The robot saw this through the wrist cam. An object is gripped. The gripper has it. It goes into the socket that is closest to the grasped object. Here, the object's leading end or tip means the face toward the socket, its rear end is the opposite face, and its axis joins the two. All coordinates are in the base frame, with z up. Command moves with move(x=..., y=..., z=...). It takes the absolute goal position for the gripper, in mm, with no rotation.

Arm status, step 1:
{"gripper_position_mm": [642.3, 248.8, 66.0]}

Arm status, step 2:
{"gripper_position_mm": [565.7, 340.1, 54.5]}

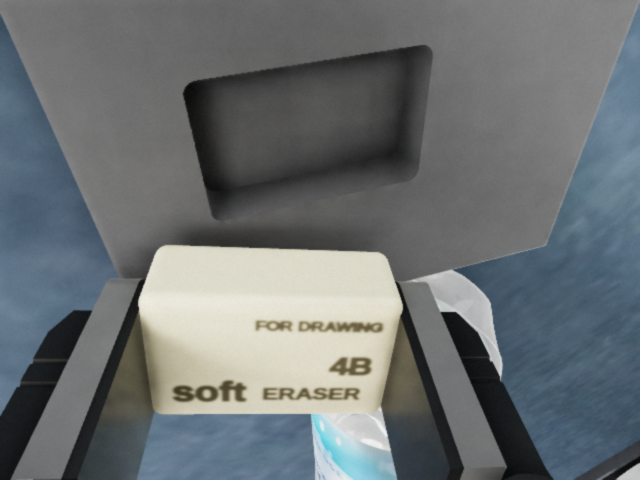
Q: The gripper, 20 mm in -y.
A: move(x=565.7, y=320.1, z=54.5)

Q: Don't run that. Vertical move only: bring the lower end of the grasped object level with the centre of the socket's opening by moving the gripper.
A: move(x=565.7, y=340.1, z=42.1)

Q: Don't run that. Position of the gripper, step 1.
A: [642.3, 248.8, 66.0]
